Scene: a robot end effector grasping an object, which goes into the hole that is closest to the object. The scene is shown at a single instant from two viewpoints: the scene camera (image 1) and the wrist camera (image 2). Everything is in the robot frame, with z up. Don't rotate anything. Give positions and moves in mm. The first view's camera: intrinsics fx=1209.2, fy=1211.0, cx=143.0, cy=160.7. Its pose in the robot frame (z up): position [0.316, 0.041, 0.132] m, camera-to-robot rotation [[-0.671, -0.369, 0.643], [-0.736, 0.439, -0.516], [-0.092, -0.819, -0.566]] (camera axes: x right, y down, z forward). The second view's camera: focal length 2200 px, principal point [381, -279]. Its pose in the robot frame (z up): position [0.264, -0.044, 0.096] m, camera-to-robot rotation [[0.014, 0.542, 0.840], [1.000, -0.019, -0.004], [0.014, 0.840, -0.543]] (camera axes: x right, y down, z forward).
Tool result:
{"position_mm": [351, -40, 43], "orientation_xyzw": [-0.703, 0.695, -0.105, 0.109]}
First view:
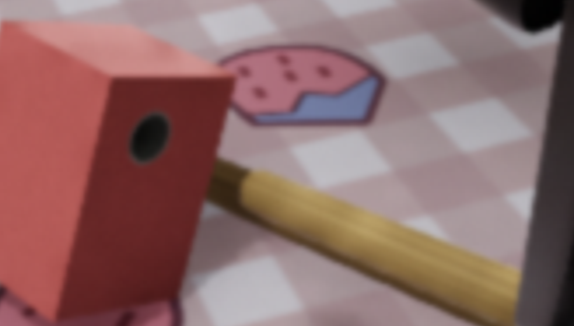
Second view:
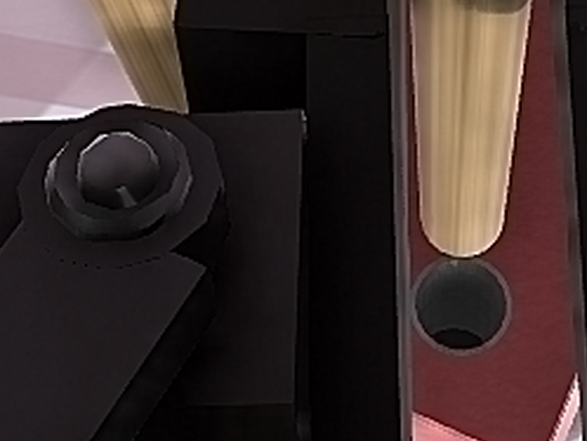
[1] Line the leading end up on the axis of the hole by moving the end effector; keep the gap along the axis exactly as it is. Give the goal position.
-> [351, -40, 43]
